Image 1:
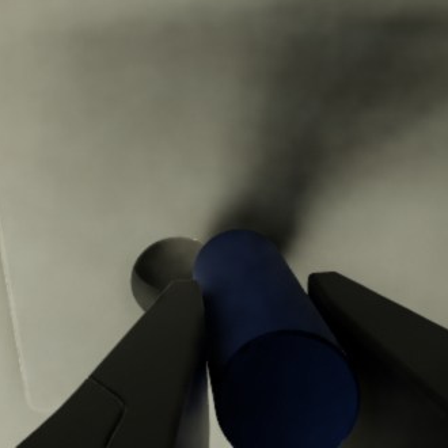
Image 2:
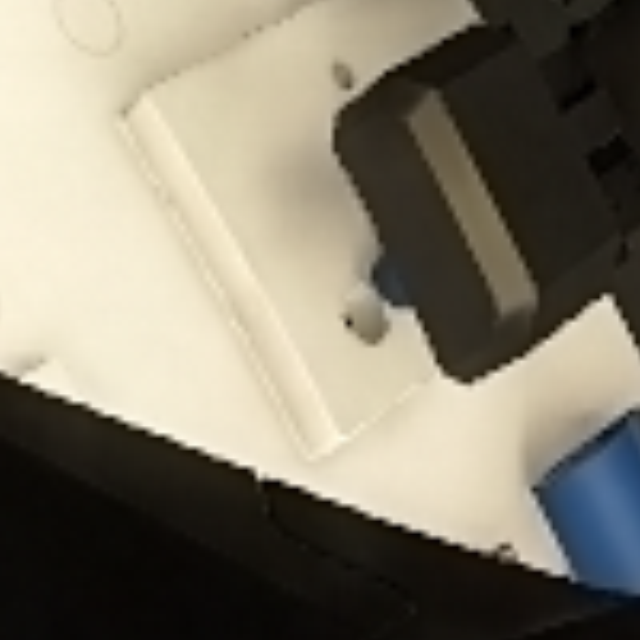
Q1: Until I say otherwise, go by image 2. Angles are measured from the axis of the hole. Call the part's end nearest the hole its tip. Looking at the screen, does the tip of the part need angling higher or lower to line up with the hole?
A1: Higher
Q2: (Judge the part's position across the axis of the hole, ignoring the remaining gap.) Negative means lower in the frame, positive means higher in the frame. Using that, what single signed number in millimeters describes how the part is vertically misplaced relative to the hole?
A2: +1.9 mm
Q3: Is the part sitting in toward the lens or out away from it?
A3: out
